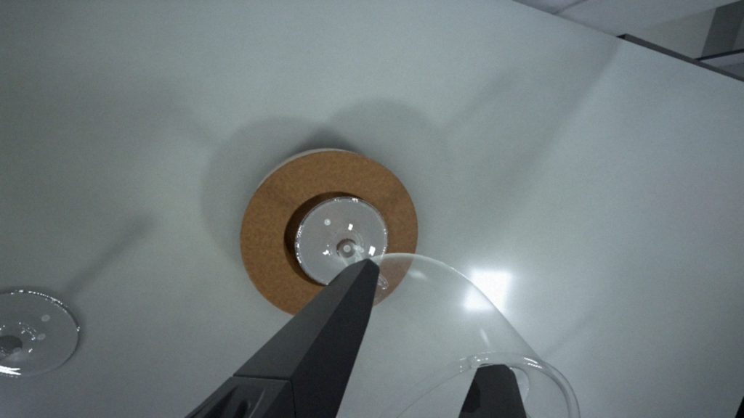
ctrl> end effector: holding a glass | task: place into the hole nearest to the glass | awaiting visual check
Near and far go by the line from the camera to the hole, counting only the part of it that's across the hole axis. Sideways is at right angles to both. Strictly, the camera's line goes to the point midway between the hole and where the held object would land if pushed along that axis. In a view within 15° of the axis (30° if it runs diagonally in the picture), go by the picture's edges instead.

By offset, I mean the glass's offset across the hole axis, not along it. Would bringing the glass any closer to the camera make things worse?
No
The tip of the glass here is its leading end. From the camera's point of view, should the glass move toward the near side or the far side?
Toward the near side.
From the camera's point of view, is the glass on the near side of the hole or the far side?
The far side.
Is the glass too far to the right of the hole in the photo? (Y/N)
Y
